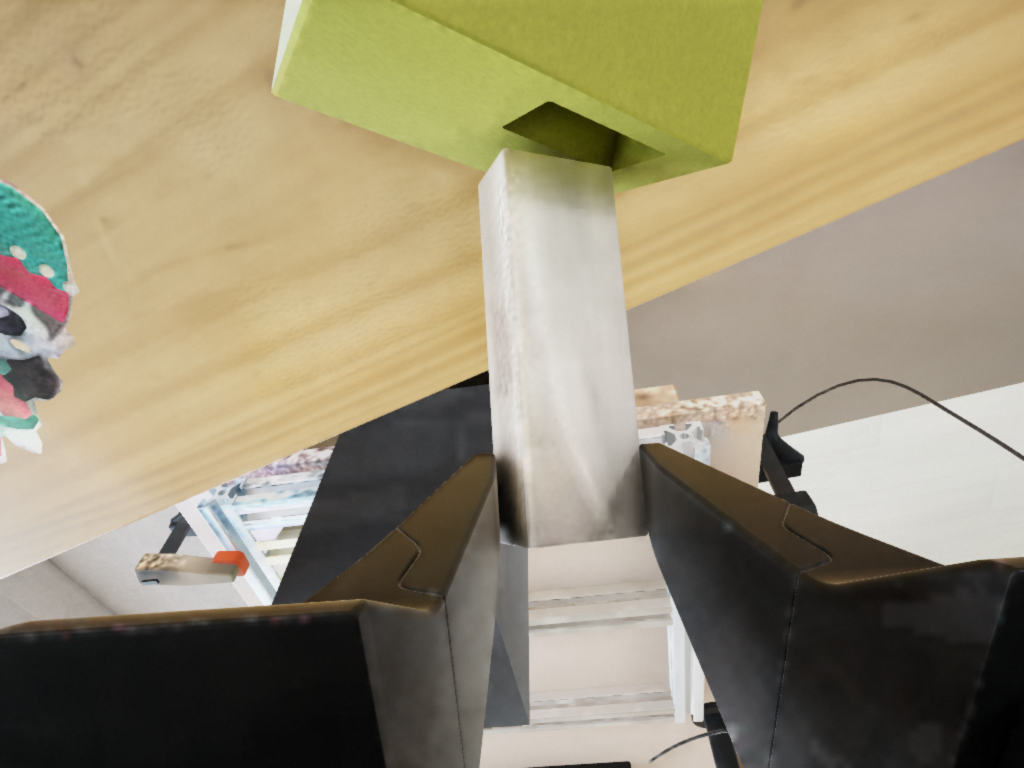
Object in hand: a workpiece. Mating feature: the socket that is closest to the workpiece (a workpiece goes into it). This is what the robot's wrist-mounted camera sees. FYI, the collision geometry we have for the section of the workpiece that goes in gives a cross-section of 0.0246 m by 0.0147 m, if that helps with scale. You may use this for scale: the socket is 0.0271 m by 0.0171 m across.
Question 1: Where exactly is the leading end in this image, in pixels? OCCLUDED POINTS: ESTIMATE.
[543, 175]

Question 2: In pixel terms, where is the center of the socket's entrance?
[583, 140]

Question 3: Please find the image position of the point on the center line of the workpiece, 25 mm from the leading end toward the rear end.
[552, 288]

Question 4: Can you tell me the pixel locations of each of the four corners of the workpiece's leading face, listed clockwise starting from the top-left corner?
[502, 145], [612, 165], [578, 199], [477, 184]

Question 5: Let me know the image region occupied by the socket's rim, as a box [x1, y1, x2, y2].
[501, 100, 666, 172]

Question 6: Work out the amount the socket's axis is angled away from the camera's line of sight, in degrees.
69

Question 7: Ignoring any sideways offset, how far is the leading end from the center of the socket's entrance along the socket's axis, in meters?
0.0042 m

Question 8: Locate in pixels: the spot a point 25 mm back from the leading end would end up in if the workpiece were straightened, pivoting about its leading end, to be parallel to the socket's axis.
[522, 292]

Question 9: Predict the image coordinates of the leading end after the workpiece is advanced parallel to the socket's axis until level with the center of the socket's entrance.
[547, 155]

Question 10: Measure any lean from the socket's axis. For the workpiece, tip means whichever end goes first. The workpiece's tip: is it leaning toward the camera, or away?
away

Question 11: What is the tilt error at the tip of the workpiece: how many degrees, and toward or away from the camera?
12° away from the camera

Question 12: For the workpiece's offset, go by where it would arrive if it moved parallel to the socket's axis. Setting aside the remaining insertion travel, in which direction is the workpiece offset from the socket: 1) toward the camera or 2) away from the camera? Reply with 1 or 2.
2

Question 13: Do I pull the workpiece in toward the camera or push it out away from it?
Pull it in toward the camera, 10.7 mm.

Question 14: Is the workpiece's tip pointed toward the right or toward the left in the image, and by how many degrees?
Toward the left, 14°

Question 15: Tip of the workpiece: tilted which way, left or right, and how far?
14° to the left

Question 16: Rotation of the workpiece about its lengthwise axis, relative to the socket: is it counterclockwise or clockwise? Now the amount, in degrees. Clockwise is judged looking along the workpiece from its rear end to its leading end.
7° counterclockwise

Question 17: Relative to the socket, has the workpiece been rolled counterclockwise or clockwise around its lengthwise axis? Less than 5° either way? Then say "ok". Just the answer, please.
counterclockwise

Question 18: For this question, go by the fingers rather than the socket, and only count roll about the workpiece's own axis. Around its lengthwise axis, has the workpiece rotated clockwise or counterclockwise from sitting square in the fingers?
clockwise

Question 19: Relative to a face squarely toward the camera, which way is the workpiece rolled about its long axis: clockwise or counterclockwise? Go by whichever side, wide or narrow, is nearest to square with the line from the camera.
clockwise
